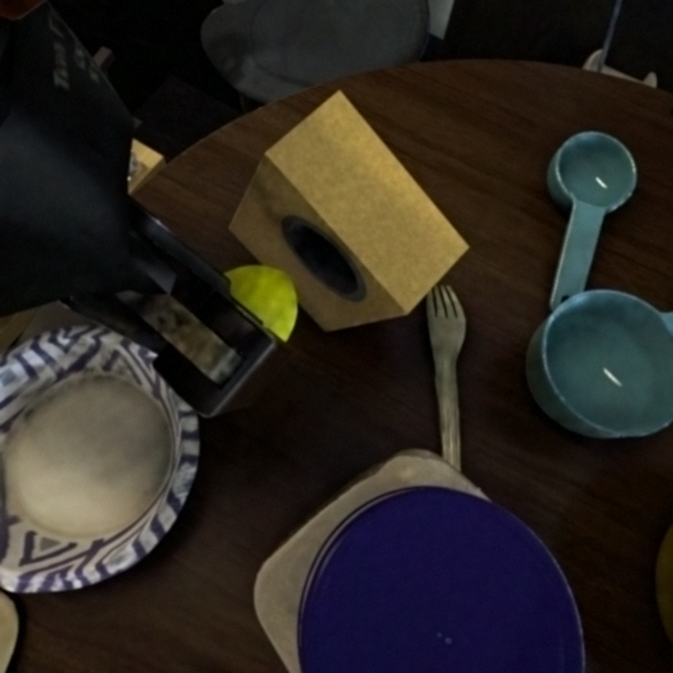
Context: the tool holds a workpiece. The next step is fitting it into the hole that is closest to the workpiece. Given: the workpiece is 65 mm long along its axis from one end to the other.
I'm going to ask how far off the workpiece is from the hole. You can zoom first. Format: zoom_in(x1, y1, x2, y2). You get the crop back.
zoom_in(220, 130, 430, 340)
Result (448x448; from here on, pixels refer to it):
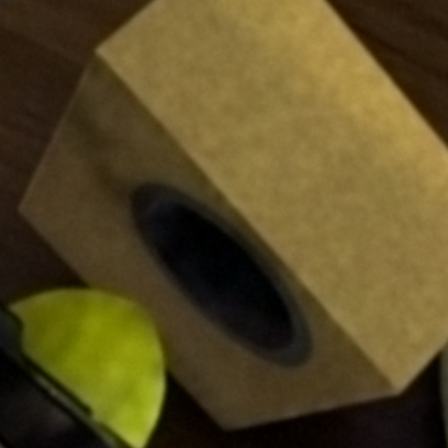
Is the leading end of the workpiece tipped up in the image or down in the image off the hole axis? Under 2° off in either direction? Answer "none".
none
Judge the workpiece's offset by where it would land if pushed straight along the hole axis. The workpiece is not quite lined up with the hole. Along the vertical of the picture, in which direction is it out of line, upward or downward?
Upward
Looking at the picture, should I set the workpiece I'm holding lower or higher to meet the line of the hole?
lower
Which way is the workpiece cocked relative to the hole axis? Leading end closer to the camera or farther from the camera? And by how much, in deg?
1° closer
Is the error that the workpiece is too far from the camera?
No
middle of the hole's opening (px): [218, 278]
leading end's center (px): [143, 309]
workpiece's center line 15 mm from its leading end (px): [99, 353]
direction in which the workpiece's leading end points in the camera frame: [0.66, -0.71, 0.26]
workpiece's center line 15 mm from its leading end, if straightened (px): [98, 352]
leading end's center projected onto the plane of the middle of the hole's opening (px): [203, 252]
